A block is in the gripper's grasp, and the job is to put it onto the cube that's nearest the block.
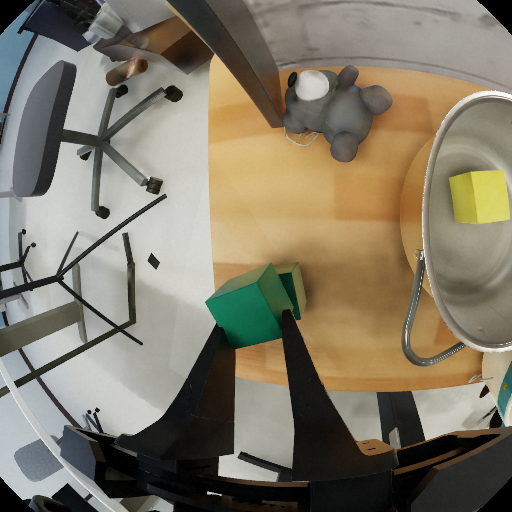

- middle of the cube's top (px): (272, 300)
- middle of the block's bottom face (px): (260, 293)
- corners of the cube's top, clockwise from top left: (243, 279), (291, 272), (301, 320), (254, 324)
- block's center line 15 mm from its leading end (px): (252, 306)
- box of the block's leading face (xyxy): [227, 261, 294, 321]
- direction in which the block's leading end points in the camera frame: [0.28, -0.27, 0.92]
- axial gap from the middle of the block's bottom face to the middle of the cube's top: 4.2 mm
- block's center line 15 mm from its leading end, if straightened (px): (251, 303)
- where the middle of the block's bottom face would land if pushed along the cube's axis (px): (262, 291)

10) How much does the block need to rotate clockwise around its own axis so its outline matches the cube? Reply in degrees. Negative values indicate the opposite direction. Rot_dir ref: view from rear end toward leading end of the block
12

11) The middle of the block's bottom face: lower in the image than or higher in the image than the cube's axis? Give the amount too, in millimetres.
higher, 4.9 mm

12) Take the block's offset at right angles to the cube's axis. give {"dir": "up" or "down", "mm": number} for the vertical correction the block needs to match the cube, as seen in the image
{"dir": "down", "mm": 4.9}

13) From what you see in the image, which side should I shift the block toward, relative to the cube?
The right

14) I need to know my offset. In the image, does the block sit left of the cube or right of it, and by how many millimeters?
Left of it, 5.9 mm

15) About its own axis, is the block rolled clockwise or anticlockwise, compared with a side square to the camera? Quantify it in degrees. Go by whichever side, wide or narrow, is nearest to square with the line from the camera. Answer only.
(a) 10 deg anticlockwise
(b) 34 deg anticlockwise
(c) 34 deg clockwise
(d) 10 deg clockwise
c

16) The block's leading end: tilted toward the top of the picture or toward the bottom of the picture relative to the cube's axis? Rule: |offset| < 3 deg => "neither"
up

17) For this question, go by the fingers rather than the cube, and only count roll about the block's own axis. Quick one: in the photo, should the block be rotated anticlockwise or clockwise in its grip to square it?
It should be rotated clockwise in its grip.

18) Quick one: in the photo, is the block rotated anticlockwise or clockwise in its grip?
It's rotated anticlockwise in its grip.
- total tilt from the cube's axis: 6 deg
